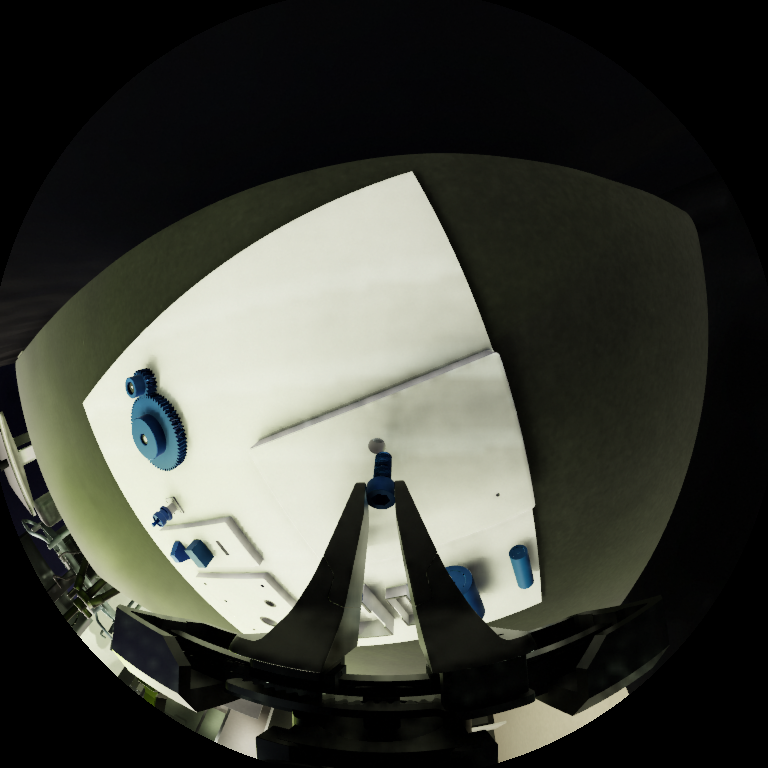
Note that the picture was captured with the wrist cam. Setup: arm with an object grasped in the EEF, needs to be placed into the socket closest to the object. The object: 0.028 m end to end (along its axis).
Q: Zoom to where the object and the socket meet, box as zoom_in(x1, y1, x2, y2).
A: zoom_in(330, 410, 430, 510)
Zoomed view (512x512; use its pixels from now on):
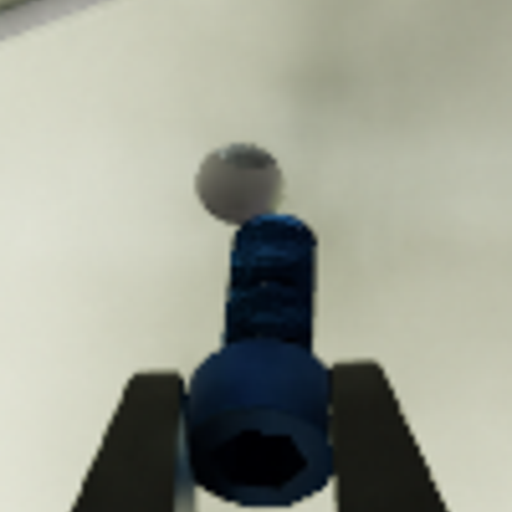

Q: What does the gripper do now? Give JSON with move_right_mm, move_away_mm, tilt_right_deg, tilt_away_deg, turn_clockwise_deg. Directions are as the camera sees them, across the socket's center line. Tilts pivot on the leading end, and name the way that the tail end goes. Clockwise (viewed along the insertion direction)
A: {"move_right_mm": -4.1, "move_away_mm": -1.0, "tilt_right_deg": -2, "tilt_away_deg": -11, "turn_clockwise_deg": 0}

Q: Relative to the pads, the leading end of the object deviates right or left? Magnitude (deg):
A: 2 deg right
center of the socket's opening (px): x=240, y=185
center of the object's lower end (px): x=274, y=242
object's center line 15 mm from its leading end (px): x=267, y=348
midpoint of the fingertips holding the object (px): x=246, y=390
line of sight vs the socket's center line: 25 deg
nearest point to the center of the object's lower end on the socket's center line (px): x=233, y=227
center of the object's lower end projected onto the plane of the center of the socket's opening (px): x=279, y=199
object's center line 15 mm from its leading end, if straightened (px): x=265, y=321
